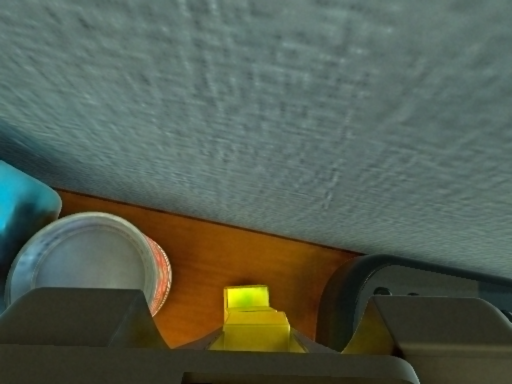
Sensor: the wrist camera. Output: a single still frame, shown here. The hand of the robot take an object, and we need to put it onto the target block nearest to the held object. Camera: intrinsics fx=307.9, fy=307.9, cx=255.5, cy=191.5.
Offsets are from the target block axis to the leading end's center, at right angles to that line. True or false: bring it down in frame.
True
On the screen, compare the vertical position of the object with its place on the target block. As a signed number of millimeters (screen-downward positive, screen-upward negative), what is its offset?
-2.3 mm
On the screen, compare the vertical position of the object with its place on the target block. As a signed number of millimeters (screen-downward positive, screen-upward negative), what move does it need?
+2.3 mm
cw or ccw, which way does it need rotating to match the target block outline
ccw
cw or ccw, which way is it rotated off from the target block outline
cw
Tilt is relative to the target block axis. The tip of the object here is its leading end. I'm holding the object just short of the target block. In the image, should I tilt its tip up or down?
Down
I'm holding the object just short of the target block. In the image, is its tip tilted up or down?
Up
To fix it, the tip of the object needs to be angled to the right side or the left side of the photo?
It needs to be angled to the left side.
